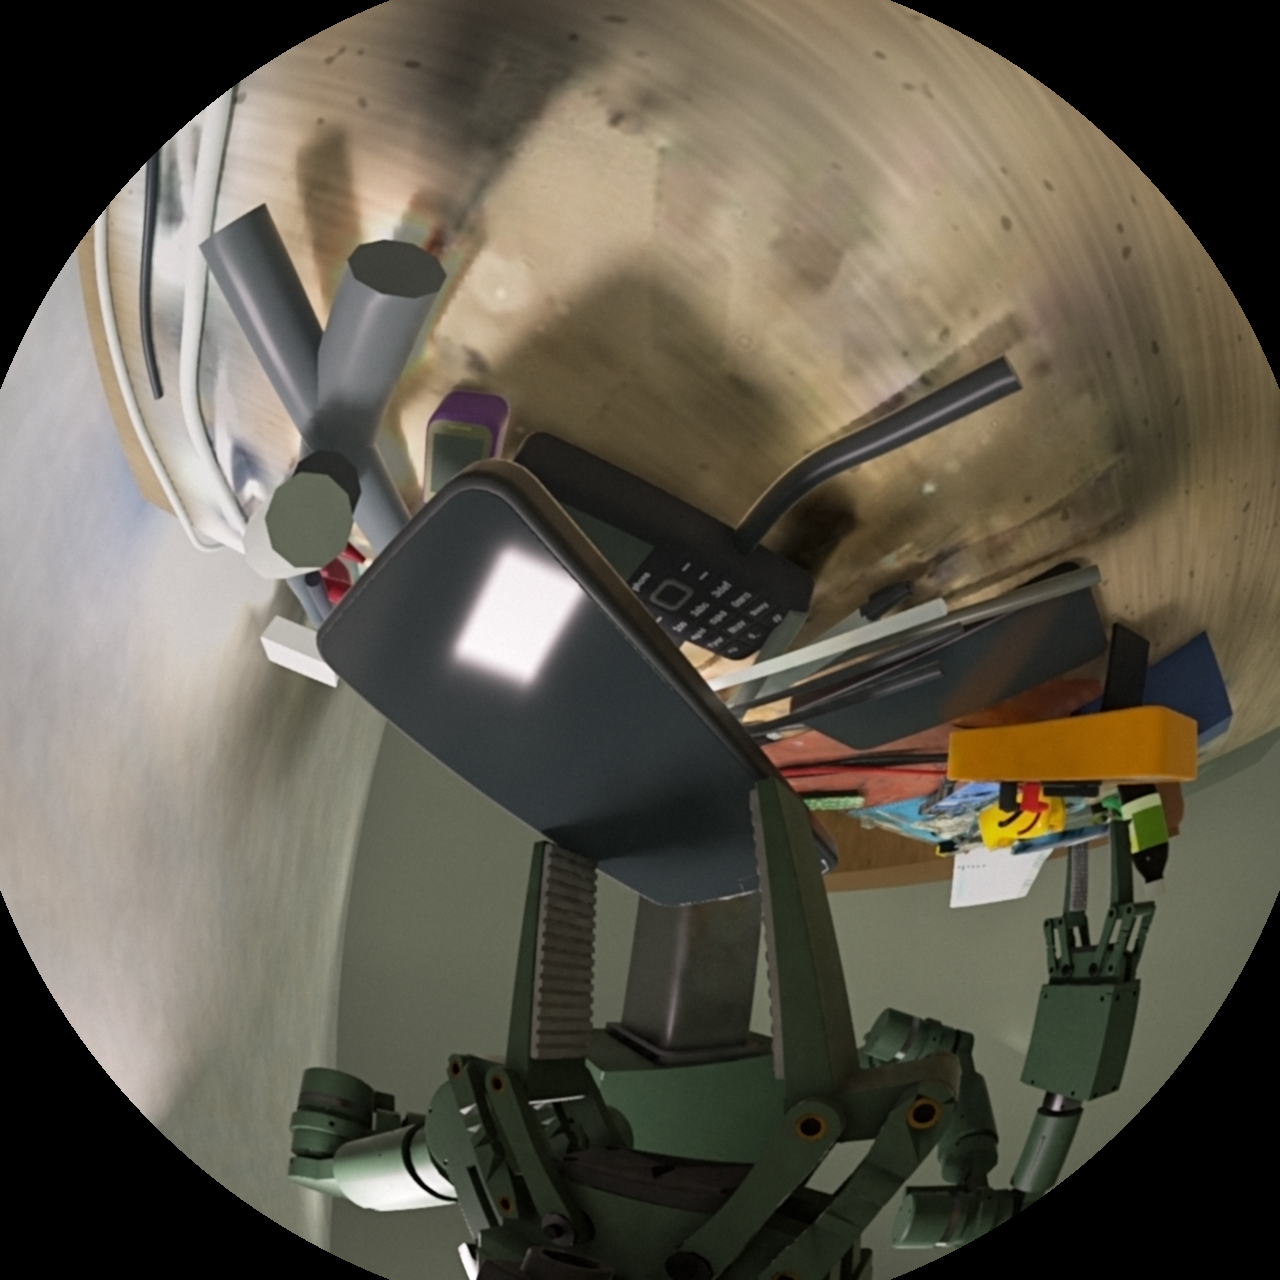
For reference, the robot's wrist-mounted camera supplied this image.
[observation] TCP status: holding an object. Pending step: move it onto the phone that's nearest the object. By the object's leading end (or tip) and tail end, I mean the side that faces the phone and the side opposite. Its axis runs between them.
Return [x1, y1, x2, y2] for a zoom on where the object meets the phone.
[160, 260, 880, 980]
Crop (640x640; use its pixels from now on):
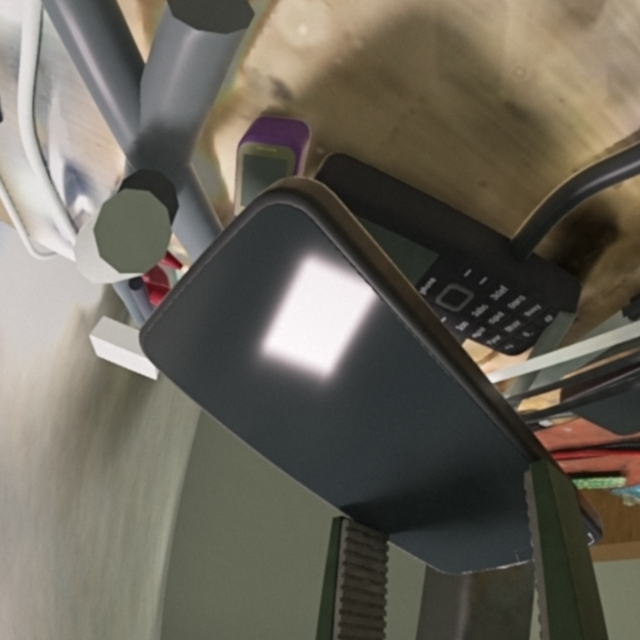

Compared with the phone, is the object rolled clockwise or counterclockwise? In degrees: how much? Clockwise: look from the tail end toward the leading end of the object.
clockwise, 22°

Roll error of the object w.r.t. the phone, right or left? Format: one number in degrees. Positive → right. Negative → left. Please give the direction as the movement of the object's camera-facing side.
+22

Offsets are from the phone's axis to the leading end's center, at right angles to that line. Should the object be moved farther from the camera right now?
No

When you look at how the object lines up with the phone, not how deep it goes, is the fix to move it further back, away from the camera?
No

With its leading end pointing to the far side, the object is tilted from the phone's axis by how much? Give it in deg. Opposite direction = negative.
+19

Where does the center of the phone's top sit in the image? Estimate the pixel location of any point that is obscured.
(427, 285)

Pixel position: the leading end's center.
(407, 450)

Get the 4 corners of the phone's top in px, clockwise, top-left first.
(315, 183), (571, 312), (502, 356), (282, 262)

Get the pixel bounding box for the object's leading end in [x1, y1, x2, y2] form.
[145, 155, 606, 559]

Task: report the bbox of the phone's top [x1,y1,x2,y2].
[282, 183, 571, 356]

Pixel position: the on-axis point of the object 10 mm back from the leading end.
(402, 476)

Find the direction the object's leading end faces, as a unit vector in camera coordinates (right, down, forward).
[0.11, -0.62, 0.78]

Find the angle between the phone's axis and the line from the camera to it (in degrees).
51°

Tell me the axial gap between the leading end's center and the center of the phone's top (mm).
64 mm

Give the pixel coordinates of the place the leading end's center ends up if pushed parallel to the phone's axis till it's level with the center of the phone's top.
(432, 291)
